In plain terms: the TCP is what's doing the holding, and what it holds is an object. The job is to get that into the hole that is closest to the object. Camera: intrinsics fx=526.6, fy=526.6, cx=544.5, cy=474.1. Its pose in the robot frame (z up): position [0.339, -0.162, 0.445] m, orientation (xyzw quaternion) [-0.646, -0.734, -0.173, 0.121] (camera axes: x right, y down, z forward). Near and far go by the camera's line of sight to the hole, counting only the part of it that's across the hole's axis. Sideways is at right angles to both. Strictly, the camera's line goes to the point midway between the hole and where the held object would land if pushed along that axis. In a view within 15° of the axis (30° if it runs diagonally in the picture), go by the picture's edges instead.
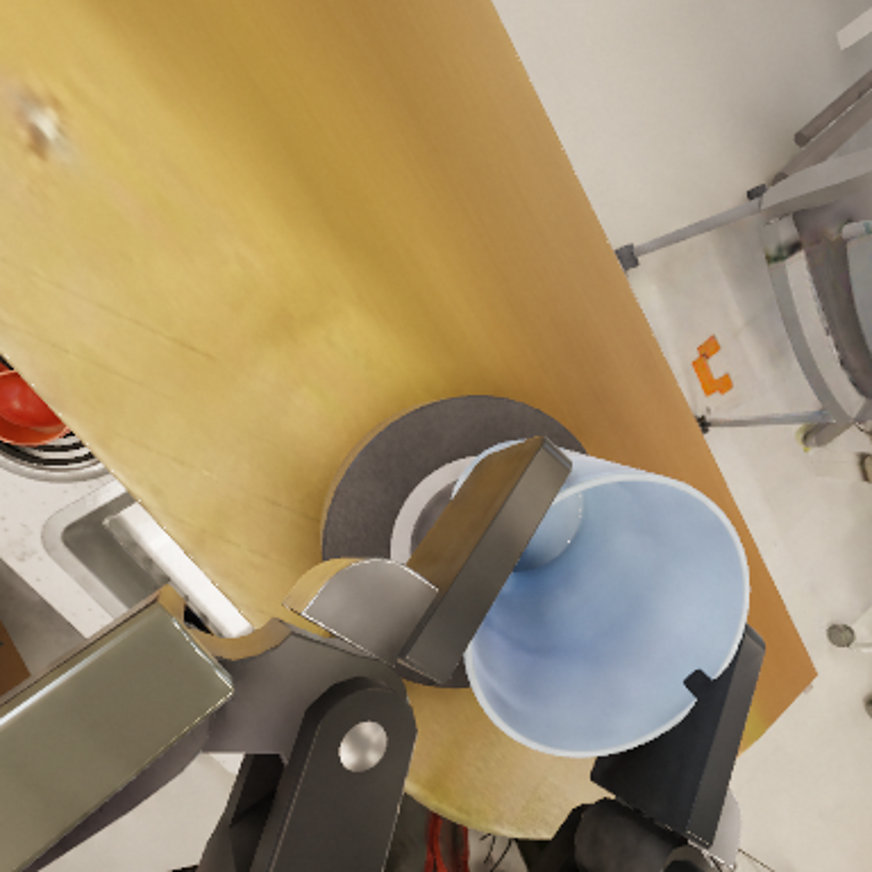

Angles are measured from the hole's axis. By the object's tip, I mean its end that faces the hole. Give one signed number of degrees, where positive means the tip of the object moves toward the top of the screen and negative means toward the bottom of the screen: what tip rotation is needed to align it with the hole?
-9
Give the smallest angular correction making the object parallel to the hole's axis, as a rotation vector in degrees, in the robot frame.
[-6, -8, 0]
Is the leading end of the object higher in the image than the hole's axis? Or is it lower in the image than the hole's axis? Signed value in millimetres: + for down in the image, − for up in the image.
-14.1
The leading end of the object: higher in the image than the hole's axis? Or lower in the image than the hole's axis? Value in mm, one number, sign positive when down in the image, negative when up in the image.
-14.1
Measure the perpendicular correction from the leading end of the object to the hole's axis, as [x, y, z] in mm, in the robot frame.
[13.1, -5.3, 0.0]
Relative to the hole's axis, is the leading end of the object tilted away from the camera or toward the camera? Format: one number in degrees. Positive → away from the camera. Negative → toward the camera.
2
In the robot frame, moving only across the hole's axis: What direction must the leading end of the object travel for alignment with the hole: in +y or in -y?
-y
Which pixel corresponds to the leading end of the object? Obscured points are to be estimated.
[519, 507]
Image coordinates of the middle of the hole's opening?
[482, 545]
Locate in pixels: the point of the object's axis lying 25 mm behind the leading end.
[545, 537]
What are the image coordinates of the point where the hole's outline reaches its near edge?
[420, 510]
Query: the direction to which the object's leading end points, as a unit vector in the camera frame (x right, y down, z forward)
[-0.29, -0.22, 0.93]
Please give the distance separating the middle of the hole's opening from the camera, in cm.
15.5 cm
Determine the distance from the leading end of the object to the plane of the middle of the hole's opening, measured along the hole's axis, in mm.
10.8
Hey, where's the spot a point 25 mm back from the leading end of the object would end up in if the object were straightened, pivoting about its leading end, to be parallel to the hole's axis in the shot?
[557, 524]
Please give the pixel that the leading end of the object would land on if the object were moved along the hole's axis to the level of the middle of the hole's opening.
[505, 502]
